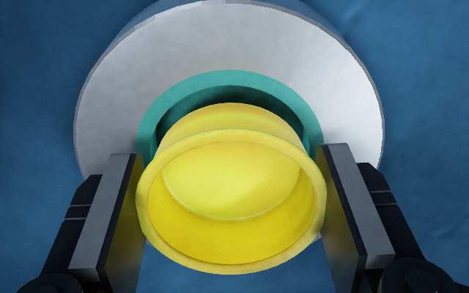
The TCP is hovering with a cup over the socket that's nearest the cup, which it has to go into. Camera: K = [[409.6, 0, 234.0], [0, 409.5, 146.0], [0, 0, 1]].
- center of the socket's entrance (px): (230, 158)
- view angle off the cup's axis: 37.1°
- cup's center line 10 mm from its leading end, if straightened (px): (231, 188)
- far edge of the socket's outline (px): (230, 218)
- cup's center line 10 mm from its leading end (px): (231, 189)
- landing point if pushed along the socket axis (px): (230, 158)
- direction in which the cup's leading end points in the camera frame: [-0.02, -0.56, 0.83]
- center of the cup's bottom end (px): (230, 166)
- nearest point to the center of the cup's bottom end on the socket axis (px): (230, 166)
